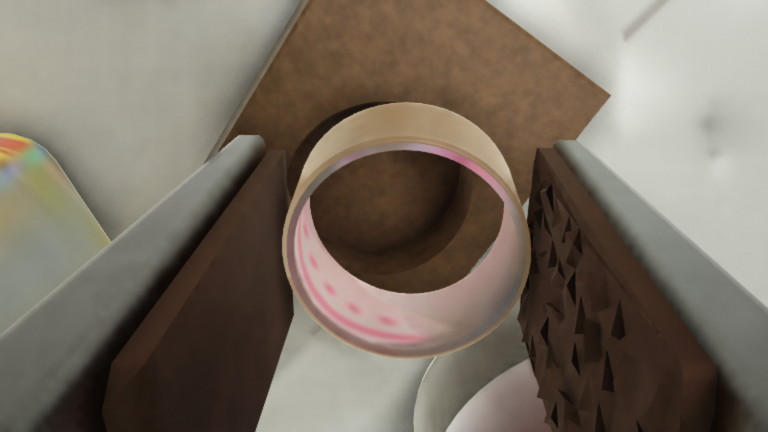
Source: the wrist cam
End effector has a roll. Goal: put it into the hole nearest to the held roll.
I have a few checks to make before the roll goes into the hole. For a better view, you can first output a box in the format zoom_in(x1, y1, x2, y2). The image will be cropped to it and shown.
zoom_in(260, 0, 660, 400)
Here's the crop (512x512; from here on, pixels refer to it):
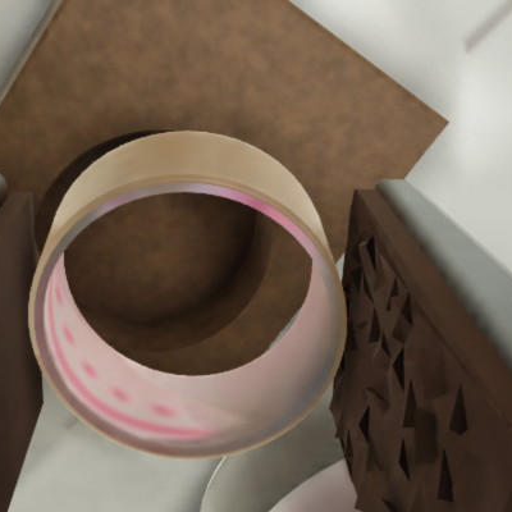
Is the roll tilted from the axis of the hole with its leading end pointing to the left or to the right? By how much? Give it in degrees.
right, 8.9 deg
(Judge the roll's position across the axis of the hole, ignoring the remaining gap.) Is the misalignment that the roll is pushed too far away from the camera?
No
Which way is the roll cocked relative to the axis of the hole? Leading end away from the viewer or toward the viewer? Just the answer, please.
away
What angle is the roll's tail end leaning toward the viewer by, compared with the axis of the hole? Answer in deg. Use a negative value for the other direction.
6.2
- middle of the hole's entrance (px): [153, 249]
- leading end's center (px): [185, 268]
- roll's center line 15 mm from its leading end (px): [183, 326]
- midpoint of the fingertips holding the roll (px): [186, 301]
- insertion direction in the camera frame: [-0.14, -0.44, 0.89]
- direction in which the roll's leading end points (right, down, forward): [0.04, -0.39, 0.92]
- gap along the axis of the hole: 0.030 m
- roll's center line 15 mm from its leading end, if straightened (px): [211, 333]
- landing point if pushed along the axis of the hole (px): [152, 182]
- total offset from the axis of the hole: 0.011 m
